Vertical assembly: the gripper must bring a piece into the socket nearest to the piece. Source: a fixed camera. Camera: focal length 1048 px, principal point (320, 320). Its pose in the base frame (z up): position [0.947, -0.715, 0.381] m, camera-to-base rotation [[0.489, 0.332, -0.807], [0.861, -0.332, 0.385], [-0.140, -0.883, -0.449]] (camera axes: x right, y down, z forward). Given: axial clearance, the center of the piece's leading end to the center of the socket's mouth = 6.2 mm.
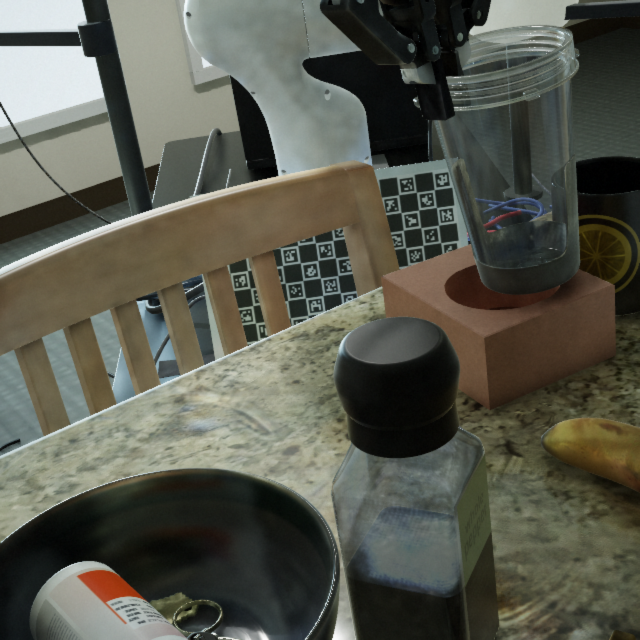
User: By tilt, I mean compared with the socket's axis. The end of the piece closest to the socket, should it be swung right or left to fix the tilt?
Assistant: It should be swung left.
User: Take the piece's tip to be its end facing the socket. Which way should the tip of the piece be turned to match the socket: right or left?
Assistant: Left
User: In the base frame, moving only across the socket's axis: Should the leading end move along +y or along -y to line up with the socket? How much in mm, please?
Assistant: -y, 17 mm
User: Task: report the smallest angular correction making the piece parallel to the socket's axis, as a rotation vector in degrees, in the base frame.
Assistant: [-6, 2, 0]
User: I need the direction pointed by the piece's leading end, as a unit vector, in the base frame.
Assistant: [0.04, 0.10, -0.99]
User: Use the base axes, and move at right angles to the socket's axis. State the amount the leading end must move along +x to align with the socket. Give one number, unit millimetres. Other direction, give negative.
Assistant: -10
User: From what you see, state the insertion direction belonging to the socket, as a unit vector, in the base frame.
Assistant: [0.00, 0.00, -1.00]
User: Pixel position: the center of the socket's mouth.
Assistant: (501, 283)
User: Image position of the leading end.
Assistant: (530, 272)
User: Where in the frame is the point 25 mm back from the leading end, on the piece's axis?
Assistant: (524, 240)
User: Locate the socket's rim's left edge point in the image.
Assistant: (443, 287)
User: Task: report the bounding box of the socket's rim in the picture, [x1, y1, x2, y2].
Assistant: [444, 259, 560, 309]
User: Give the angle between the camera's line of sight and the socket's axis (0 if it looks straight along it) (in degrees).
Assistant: 64°
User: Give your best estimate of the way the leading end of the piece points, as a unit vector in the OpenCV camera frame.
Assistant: [0.24, 0.86, 0.45]
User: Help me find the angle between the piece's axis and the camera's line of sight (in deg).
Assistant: 63°
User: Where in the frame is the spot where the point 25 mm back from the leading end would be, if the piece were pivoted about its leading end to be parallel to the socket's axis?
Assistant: (528, 239)
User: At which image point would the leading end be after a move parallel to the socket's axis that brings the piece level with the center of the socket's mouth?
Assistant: (530, 280)
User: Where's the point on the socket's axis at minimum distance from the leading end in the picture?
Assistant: (501, 275)
